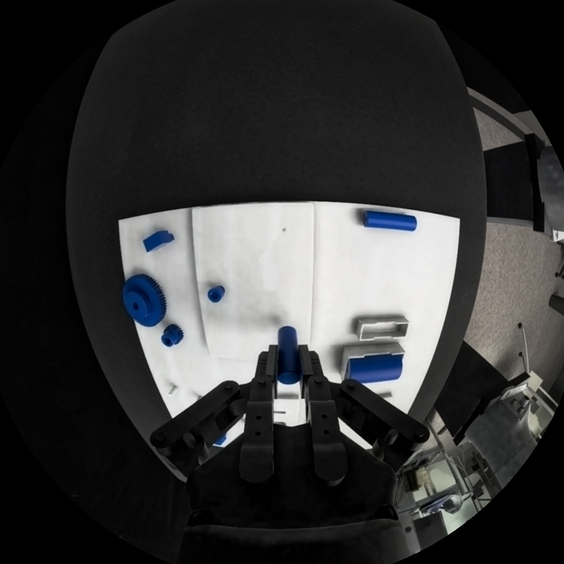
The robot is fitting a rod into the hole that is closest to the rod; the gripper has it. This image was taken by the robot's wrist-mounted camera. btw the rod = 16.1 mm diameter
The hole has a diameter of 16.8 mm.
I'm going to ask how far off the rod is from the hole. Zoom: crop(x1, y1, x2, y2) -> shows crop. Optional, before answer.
crop(230, 280, 330, 380)
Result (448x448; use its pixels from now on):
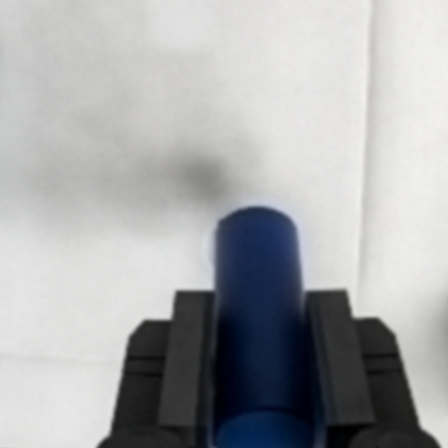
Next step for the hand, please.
Swing the rod's rear end 4° left and 10° towards the camera, pivoting on its leading end. Shift the rod 2 mm left and 11 mm away from the camera. Then slide it straight in.
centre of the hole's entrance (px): [245, 248]
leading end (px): [256, 237]
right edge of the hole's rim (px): [285, 251]
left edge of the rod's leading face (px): [214, 235]
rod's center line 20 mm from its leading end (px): [259, 309]
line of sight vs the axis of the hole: 31°
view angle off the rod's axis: 40°
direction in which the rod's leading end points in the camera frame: [-0.01, -0.45, 0.90]
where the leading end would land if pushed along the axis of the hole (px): [258, 204]
